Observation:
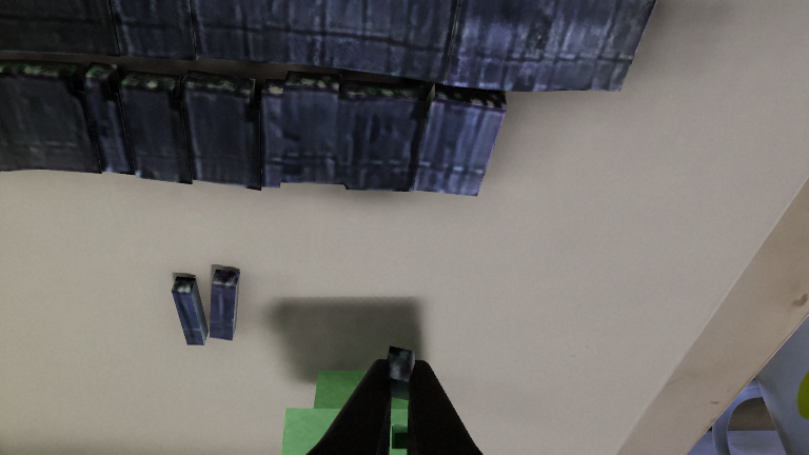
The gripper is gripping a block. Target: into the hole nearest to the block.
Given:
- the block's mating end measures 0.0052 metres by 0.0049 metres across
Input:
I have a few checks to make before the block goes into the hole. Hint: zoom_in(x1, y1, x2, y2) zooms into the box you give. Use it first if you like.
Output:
zoom_in(310, 265, 500, 455)
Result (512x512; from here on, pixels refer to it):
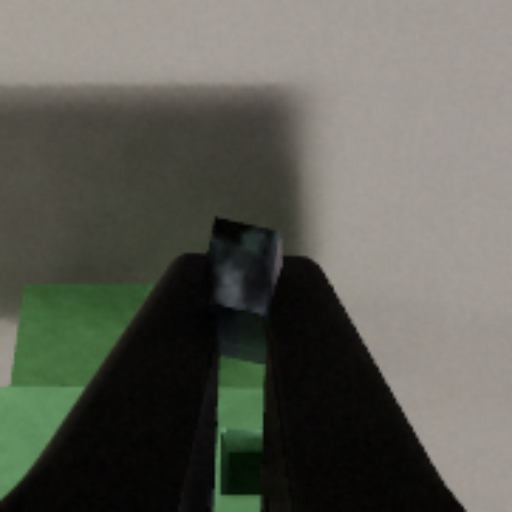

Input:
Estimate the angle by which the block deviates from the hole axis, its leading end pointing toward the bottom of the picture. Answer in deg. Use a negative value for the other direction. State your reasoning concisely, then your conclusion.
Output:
Leading end at (244, 324)
20 mm back along its center line: (222, 271)
If it were straight, that would be at (229, 244)
The difference has a component of 26.9 px toward the bottom of the picture
At about 16.29 px/mm, that's 26.9 / 16.29 = 1.7 mm
Its tail end leans asin(1.7 / 20) = 5° that way, so its leading end points toward the top of the picture
Answer: -5

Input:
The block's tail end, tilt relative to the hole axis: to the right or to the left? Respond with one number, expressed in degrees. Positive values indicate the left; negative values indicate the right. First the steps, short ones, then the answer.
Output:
Leading end at (244, 324)
20 mm back along its center line: (222, 271)
If it were straight, that would be at (229, 244)
The difference has a component of 7.0 px to the left
At about 16.44 px/mm, that's 7.0 / 16.44 = 0.4 mm
Its tail end leans asin(0.4 / 20) = 1° that way, so its leading end points to the right
Answer: 1

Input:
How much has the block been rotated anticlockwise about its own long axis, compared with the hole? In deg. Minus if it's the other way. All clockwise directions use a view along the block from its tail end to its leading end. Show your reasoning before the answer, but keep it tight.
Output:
Across its leading end, its midline runs from (212, 318) to (277, 331)
Matched to the hole, that would run from (211, 324) to (278, 324)
So it's rolled about 11° clockwise
Answer: -11

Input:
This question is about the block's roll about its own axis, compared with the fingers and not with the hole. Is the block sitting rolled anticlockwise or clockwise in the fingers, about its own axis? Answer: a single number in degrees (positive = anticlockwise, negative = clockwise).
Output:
-10

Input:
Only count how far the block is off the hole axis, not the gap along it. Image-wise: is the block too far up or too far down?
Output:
Too far up

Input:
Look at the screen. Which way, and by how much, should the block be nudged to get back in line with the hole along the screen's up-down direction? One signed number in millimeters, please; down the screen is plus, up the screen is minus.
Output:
+4.0 mm

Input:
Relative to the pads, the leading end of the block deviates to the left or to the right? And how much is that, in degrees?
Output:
Right, 4°

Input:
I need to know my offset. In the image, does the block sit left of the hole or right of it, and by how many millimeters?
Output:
Right of it, 0.8 mm

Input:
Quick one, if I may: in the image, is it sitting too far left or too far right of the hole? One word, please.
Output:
right
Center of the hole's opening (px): (253, 462)
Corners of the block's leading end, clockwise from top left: (219, 283), (284, 296), (270, 366), (204, 353)
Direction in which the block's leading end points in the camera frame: [0.06, 0.39, 0.92]
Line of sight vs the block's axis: 10°
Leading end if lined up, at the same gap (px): (233, 381)
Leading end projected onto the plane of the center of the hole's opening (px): (262, 415)
